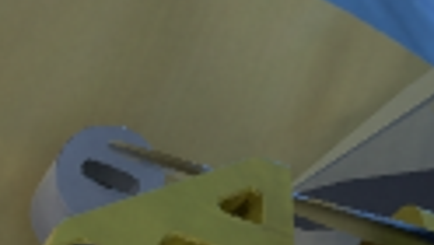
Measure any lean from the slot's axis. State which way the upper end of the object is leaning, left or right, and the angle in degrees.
Left, 2 degrees

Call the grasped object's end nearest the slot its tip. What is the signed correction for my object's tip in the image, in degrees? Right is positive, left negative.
-2°

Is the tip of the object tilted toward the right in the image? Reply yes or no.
yes

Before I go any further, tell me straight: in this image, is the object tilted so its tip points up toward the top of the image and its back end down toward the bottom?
Yes

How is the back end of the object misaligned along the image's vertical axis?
Tilted down

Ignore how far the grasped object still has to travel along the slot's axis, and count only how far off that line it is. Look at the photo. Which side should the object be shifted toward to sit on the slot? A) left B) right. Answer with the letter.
B
